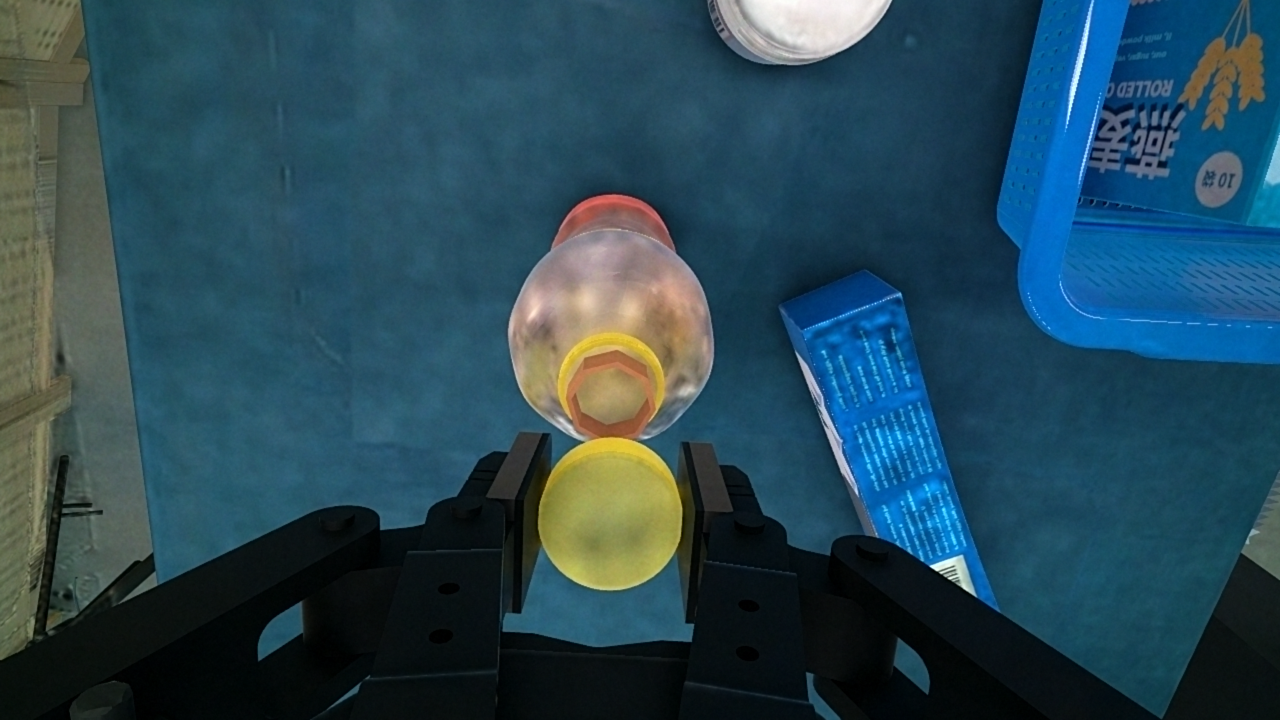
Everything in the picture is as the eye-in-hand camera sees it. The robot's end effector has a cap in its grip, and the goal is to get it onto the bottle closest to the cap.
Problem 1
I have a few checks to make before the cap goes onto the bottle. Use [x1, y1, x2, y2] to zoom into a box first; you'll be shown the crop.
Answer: [440, 320, 750, 630]
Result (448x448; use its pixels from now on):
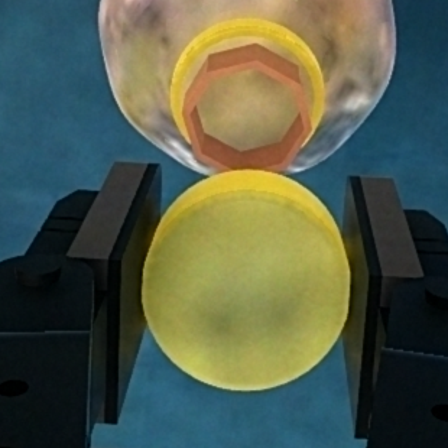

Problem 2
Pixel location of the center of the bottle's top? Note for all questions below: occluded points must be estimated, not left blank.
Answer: (247, 121)

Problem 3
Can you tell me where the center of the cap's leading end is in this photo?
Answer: (247, 262)

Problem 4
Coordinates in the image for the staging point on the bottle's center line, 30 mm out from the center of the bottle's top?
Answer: (245, 197)

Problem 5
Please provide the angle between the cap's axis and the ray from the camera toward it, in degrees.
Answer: 18°

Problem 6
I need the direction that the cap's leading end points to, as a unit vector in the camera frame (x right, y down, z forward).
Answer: [-0.03, -0.11, 0.99]

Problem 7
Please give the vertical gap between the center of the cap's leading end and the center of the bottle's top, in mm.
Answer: 37.2 mm

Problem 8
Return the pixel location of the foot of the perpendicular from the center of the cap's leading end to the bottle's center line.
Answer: (245, 220)

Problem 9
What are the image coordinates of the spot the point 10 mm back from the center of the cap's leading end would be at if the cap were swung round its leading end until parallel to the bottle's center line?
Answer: (247, 298)

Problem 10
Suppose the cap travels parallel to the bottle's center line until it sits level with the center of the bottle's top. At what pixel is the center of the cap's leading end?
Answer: (248, 157)

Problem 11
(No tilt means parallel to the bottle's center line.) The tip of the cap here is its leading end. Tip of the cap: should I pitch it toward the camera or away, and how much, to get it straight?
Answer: Toward, 13°

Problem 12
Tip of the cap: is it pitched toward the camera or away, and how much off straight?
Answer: Away, 13°

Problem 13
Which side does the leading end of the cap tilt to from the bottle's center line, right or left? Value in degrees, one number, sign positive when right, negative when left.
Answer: 0

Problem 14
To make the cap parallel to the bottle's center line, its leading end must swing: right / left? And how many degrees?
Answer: 0°

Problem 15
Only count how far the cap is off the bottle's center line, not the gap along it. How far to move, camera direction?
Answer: 7.2 mm toward the camera.

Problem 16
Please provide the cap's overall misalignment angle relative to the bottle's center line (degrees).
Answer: 13°
